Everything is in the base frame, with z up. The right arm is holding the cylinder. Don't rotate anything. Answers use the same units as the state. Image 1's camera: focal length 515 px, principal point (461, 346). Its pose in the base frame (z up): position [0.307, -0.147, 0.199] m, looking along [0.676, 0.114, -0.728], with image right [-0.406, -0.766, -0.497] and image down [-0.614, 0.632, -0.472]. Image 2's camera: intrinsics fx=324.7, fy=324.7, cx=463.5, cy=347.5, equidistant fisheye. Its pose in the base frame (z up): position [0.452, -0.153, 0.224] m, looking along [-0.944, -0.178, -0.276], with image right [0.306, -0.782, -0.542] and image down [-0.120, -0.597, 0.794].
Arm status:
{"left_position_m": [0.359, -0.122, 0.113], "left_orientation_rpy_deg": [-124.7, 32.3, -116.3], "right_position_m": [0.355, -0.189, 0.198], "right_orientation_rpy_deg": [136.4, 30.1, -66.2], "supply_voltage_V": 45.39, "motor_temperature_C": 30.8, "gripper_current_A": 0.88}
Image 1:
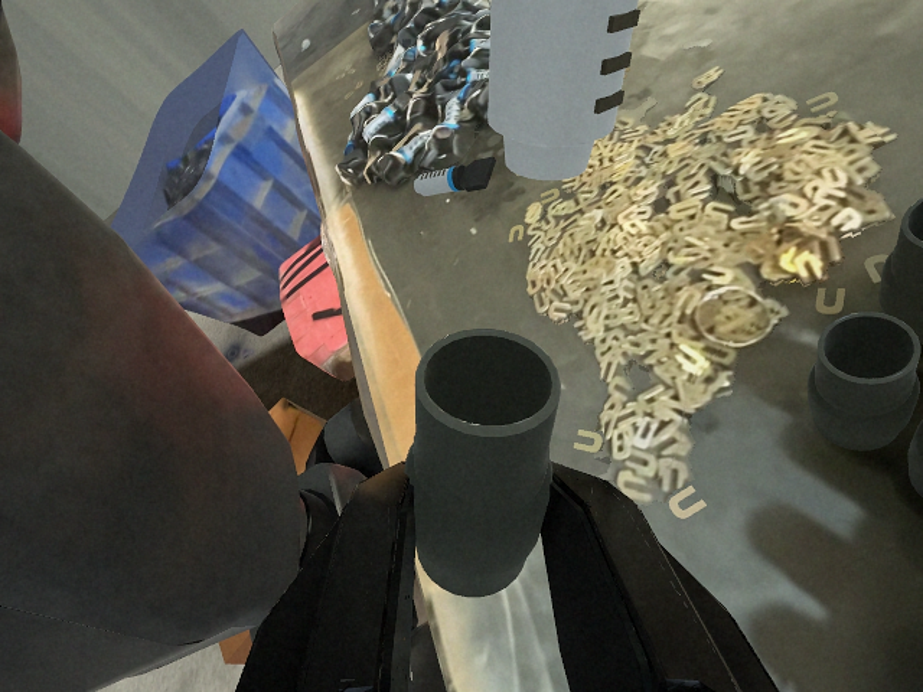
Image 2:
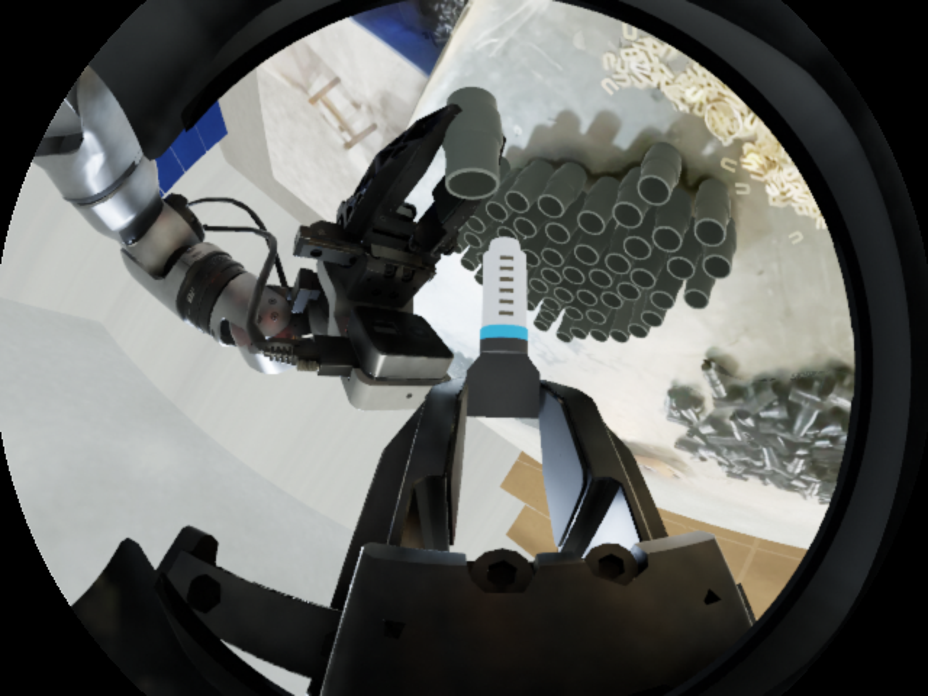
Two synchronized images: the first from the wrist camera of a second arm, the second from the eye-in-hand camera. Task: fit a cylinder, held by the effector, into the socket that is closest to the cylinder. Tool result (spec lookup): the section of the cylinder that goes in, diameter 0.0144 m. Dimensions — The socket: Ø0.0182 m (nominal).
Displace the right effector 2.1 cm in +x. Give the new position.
[0.376, -0.189, 0.198]
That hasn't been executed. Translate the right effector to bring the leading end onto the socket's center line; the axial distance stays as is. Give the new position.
[0.348, -0.181, 0.203]
